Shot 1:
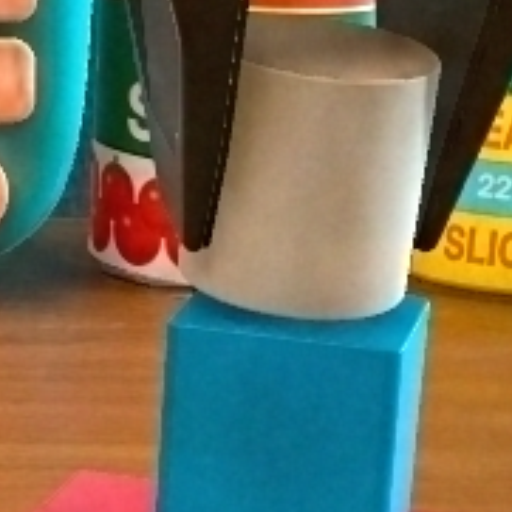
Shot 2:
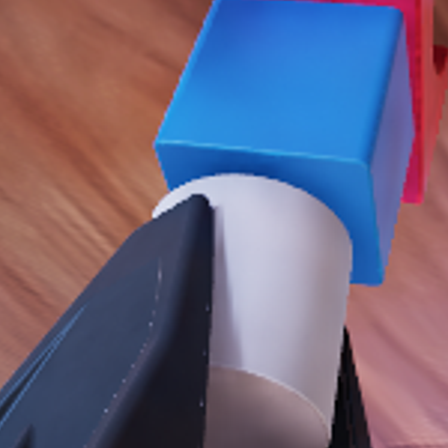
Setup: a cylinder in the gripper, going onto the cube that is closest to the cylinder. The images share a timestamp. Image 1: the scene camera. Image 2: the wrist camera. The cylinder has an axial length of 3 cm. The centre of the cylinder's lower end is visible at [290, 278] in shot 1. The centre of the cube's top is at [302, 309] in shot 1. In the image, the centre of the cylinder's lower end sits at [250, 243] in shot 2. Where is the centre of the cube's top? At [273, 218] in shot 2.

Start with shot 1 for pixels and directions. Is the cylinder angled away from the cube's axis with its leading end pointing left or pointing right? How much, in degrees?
left, 3°
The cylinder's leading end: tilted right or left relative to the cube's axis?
left
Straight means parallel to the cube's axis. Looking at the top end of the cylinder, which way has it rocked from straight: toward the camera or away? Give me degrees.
Toward the camera, 7°
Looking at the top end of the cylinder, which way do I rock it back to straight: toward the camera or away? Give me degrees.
Away from the camera, 7°
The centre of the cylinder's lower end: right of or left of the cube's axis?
left
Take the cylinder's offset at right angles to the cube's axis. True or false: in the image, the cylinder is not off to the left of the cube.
False
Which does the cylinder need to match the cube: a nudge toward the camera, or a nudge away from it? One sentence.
It needs a nudge toward the camera.
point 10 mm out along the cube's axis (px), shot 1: [308, 230]
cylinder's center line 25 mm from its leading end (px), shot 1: [317, 84]
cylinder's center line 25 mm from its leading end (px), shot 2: [221, 394]
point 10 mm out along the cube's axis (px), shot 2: [255, 277]
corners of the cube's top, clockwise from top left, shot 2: [150, 140], [370, 162], [384, 289], [192, 264]
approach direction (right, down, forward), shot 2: [0.24, -0.80, 0.54]
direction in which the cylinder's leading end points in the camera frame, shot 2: [0.14, -0.77, 0.63]
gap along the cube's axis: 3.1 mm
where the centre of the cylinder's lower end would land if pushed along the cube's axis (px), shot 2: [256, 225]
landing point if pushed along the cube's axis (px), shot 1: [289, 303]
